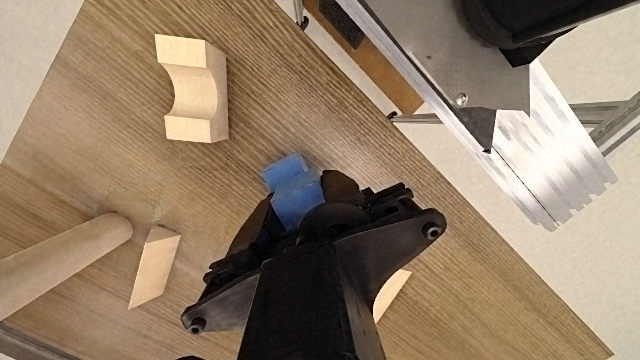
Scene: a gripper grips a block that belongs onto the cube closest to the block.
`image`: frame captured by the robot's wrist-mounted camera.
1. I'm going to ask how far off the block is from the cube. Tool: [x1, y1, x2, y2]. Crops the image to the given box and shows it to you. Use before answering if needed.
[260, 130, 400, 270]
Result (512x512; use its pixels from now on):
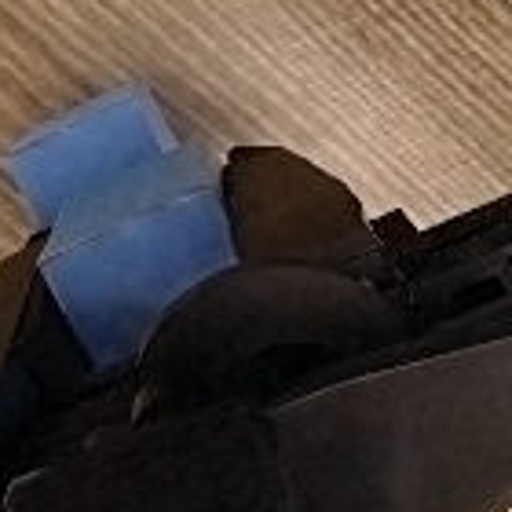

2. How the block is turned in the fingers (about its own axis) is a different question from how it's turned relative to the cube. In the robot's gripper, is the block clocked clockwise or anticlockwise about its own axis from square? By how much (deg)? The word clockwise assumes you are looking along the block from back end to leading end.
0°

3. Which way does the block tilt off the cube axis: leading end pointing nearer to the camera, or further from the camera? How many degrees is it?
1° nearer

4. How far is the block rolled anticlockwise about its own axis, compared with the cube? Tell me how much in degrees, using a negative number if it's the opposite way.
0

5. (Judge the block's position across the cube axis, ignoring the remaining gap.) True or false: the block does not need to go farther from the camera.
True

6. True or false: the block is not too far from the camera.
False

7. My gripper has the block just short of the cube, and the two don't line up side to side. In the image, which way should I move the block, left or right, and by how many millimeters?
Left, 13.9 mm

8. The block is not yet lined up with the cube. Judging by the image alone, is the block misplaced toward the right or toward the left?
Toward the right
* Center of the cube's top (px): (104, 193)
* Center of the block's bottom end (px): (168, 233)
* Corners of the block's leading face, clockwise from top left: (61, 199), (207, 132), (271, 265), (133, 326)
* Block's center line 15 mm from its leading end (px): (166, 265)
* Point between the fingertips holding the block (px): (165, 243)
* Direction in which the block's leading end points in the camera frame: [-0.04, -0.31, 0.95]
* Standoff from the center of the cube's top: 9.3 mm
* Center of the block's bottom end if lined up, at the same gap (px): (98, 208)
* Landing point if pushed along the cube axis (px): (170, 217)
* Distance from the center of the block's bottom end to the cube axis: 14.0 mm
